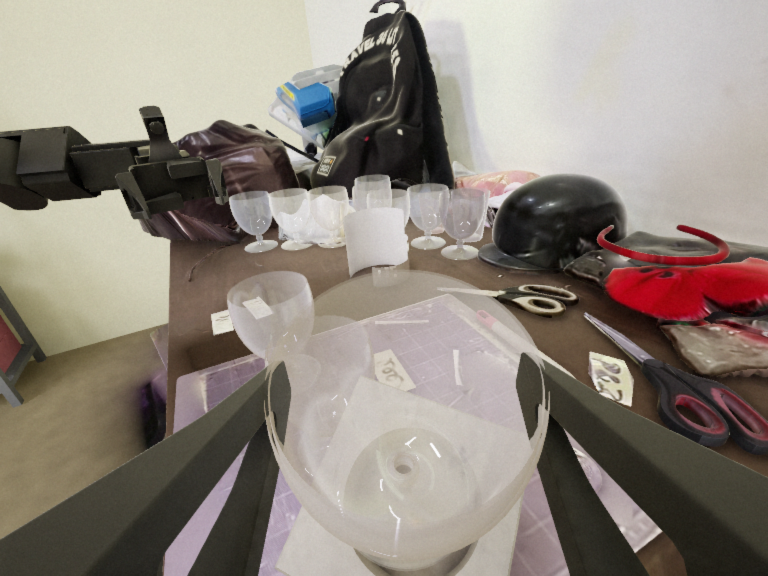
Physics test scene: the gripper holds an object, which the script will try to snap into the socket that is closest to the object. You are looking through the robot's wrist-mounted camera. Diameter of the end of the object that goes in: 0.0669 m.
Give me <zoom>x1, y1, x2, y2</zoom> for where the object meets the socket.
<zoom>210, 206, 580, 576</zoom>
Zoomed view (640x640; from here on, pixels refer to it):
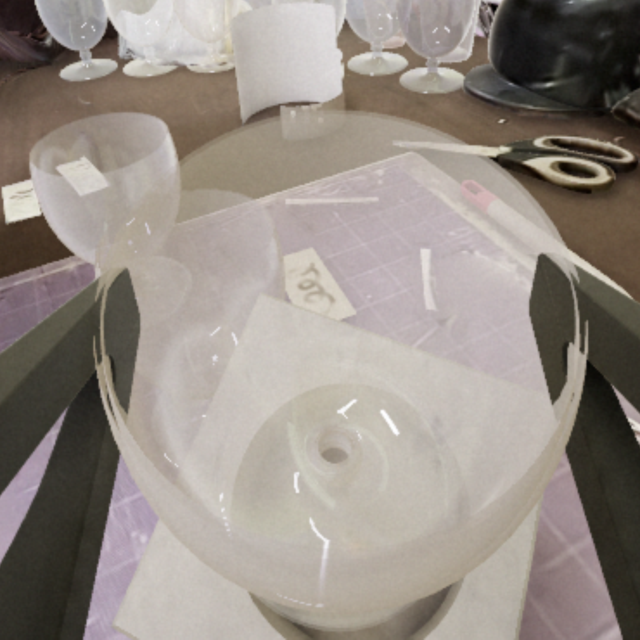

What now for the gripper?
Tilt the object's back end 5° left and 9° down in the image, pivoting on its leading end. Shift the object 2.8 mm right and 6.7 mm down in the image. Then guide it straight in.
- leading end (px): (334, 477)
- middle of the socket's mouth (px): (348, 508)
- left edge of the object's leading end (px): (213, 476)
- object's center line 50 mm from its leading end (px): (335, 411)
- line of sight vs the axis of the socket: 5°
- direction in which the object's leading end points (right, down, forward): [0.04, 0.68, 0.73]

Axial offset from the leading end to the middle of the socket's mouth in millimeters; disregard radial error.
Can't tell exactly from nearly end-on: probably 8 to 29 mm. A side view would help.
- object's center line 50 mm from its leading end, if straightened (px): (316, 450)
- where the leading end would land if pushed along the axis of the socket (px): (337, 481)
